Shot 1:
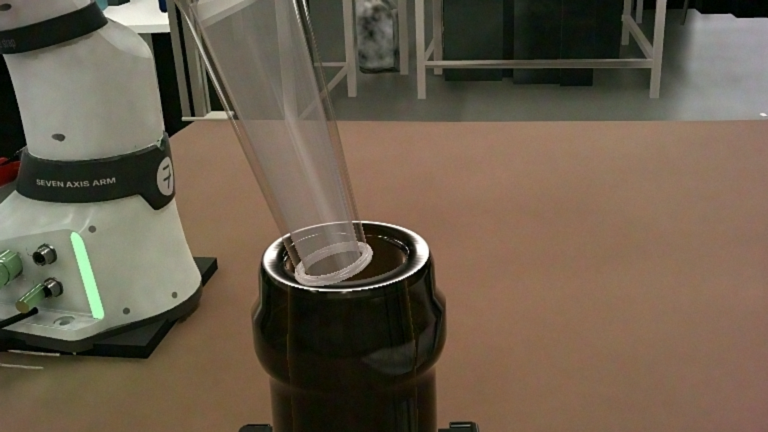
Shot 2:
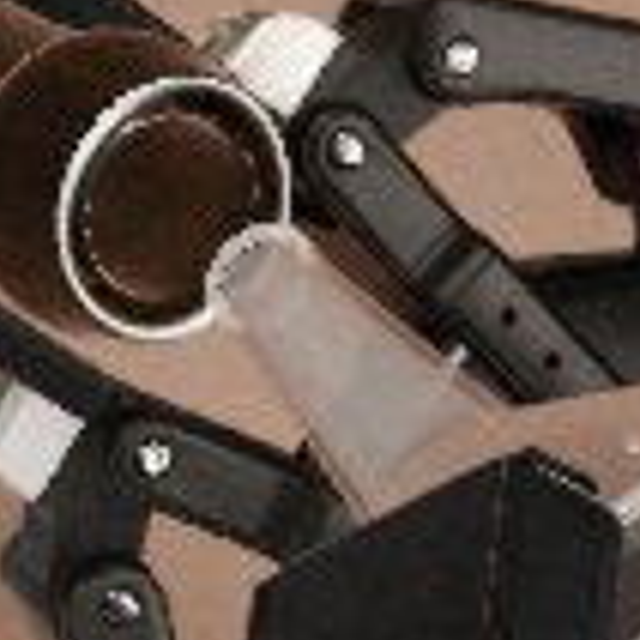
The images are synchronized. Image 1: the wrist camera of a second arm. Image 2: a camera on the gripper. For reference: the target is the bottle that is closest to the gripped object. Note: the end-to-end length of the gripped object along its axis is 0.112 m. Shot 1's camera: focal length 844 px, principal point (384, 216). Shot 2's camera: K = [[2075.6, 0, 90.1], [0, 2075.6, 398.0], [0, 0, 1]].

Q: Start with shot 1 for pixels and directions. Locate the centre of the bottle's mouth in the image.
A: (345, 253)
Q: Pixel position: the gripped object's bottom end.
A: (335, 267)
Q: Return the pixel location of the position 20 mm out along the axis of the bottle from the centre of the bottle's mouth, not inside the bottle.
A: (338, 136)
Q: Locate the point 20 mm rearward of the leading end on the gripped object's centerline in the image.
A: (293, 146)
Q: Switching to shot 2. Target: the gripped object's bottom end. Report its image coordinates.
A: (257, 276)
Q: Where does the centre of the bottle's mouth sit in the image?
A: (175, 210)
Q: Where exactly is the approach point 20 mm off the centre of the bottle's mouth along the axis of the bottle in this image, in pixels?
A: (284, 256)
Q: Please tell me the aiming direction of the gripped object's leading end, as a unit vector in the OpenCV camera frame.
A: [-0.34, -0.48, 0.81]
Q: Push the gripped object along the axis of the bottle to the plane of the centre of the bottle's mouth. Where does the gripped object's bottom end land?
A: (243, 269)
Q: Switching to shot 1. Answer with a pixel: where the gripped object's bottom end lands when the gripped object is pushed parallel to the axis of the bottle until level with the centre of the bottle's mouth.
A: (336, 283)
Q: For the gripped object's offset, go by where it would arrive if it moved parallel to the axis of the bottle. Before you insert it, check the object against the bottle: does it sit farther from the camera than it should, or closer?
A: Closer
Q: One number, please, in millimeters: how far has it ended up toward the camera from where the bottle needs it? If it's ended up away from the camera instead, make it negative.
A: +11.0 mm
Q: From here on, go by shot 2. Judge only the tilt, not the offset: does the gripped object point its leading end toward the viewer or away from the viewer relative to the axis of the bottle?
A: Away
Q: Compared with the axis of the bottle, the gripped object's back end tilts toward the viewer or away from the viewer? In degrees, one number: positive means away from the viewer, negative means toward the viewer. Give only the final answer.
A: -2.5
